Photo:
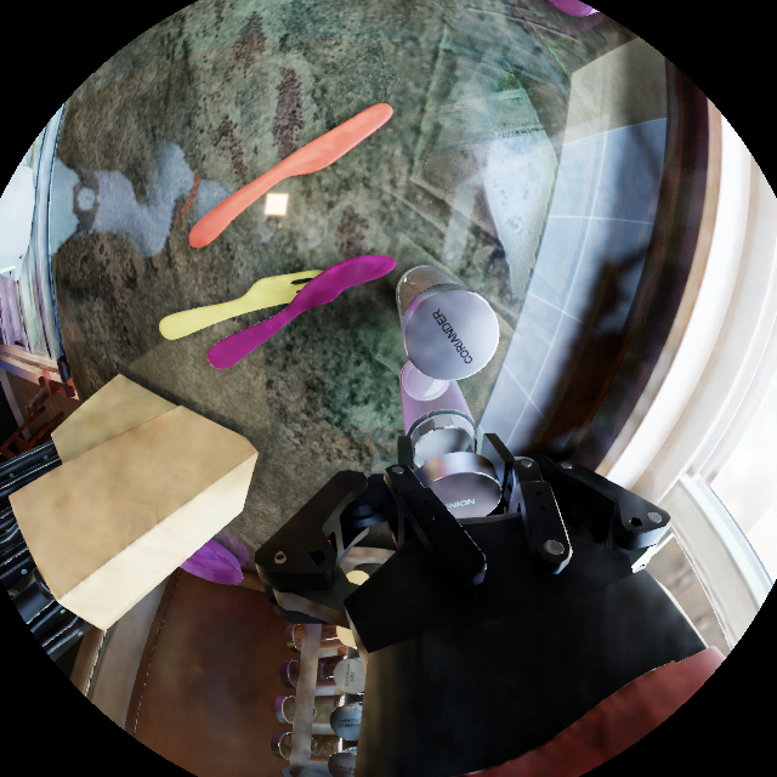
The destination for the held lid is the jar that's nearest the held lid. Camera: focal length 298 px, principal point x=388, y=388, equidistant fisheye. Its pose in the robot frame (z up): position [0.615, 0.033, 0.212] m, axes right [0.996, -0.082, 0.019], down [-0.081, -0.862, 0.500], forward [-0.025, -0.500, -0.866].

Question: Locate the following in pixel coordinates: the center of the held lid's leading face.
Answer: x=453, y=483
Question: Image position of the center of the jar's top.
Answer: x=445, y=452
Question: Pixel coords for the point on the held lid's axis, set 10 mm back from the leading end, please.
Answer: x=456, y=499
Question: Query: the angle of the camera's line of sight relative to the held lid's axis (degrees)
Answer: 51 degrees
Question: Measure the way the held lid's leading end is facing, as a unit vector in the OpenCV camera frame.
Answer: [0.00, -0.51, 0.86]
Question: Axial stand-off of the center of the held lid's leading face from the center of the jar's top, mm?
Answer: 25.8 mm
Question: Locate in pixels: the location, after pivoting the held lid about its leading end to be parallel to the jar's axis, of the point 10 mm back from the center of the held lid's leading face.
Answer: x=457, y=499
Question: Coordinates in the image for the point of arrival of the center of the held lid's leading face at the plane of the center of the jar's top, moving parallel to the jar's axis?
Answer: x=444, y=449
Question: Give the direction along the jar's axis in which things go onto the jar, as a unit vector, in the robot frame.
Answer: [0.00, 0.00, -1.00]
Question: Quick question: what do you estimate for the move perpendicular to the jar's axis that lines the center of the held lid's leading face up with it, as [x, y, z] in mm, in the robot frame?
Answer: [0.3, -2.1, 0.0]
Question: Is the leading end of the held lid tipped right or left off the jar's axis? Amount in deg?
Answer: right, 1 degree
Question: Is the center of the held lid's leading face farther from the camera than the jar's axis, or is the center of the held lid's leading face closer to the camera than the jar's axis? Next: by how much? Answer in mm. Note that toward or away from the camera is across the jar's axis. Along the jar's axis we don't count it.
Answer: closer, 2.1 mm
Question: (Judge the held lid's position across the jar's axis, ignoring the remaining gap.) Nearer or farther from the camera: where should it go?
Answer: farther
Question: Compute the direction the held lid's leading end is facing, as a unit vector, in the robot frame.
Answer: [0.02, 0.01, -1.00]
